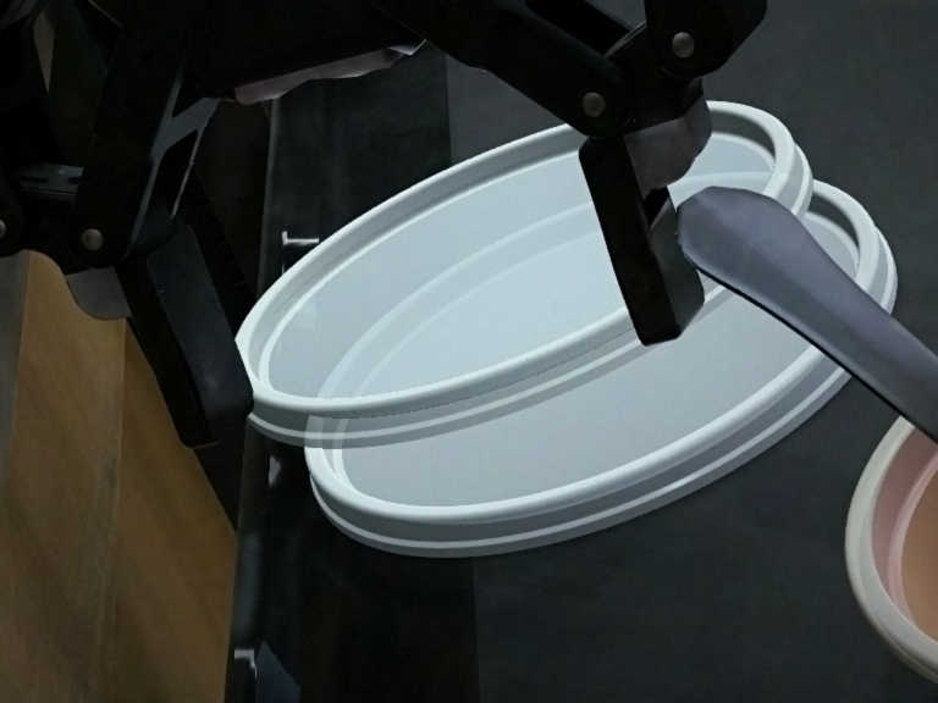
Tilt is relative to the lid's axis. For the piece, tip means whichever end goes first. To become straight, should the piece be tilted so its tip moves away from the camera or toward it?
It should be tilted so its tip moves away from the camera.
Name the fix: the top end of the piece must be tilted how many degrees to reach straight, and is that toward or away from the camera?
3.6 degrees toward the camera
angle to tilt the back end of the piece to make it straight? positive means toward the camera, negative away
+3.6°
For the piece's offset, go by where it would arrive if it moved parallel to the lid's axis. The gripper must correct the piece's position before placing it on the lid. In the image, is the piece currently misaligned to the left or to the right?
To the left
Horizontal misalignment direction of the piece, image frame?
left
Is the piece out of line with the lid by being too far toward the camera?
No
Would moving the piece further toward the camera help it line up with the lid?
Yes
